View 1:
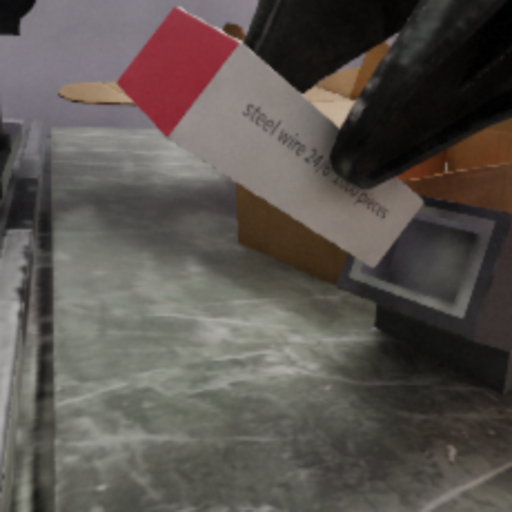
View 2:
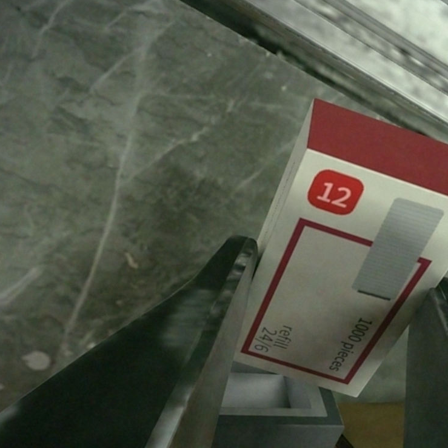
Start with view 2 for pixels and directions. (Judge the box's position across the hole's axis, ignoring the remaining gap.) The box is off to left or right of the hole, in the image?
Right
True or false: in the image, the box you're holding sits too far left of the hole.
False
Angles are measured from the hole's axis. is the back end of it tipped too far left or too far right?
right
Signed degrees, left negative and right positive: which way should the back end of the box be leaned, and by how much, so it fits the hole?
-3°
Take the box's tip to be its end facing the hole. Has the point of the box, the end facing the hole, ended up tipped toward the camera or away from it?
Away from it
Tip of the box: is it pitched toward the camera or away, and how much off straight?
Away, 7°
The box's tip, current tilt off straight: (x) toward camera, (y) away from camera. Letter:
y
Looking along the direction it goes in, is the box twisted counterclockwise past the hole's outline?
No.
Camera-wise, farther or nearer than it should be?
Nearer
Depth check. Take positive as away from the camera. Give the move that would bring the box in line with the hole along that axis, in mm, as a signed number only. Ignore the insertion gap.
+2.0
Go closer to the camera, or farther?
Farther.
